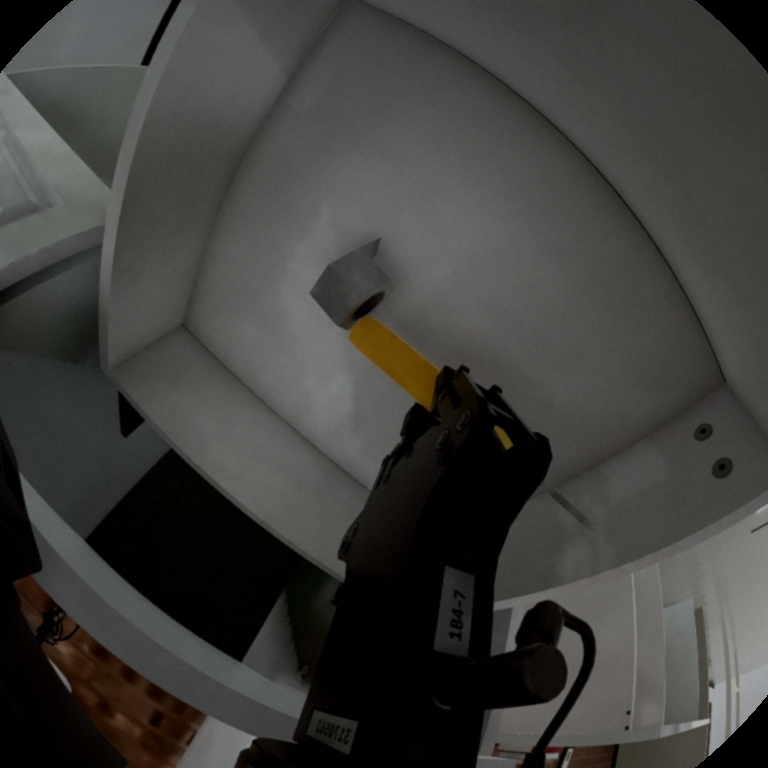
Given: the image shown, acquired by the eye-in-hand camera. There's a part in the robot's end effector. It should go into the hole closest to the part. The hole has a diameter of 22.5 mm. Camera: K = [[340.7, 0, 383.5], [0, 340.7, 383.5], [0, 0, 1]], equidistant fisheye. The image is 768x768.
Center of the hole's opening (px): [367, 306]
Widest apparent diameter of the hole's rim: 45 px
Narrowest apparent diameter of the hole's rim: 11 px
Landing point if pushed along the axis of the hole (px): [352, 320]
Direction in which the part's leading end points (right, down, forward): [-0.76, -0.64, 0.11]
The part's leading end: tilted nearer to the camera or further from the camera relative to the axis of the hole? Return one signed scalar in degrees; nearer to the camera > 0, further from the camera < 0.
-3
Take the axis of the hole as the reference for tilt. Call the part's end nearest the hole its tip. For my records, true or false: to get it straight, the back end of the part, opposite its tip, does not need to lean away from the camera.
False
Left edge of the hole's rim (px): [350, 321]
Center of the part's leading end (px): [356, 325]
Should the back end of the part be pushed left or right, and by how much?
Left, 10°
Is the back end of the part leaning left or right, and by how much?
Right, 10°
